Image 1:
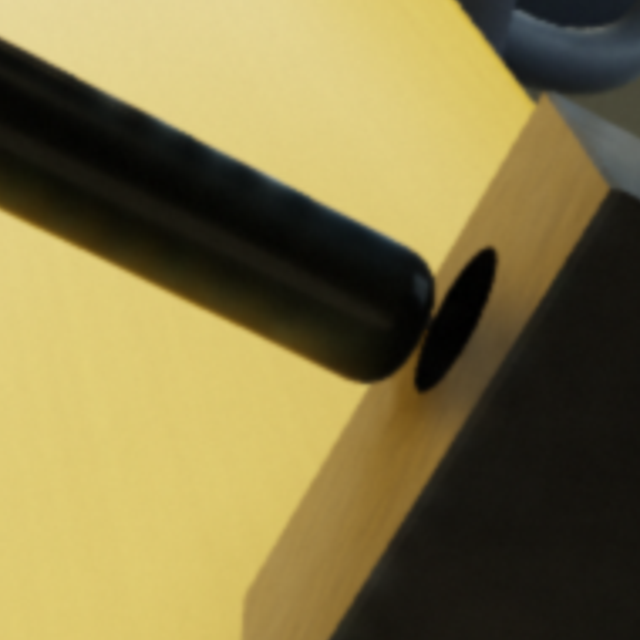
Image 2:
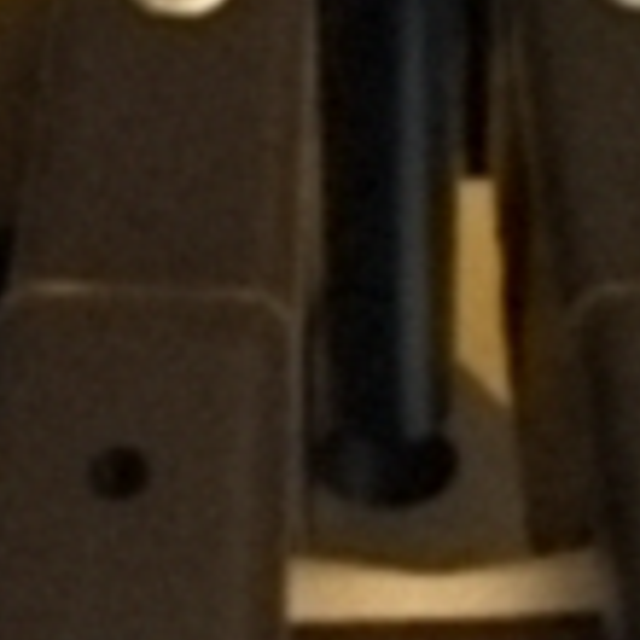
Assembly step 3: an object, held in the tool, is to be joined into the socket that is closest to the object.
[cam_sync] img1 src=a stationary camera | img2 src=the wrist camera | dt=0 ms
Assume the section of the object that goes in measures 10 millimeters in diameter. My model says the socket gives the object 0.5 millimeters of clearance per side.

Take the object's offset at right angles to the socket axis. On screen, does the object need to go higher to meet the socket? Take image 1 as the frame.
Yes
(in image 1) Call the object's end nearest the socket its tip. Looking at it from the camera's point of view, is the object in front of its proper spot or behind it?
behind
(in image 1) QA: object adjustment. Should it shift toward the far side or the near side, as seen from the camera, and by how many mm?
Near side, 3 mm
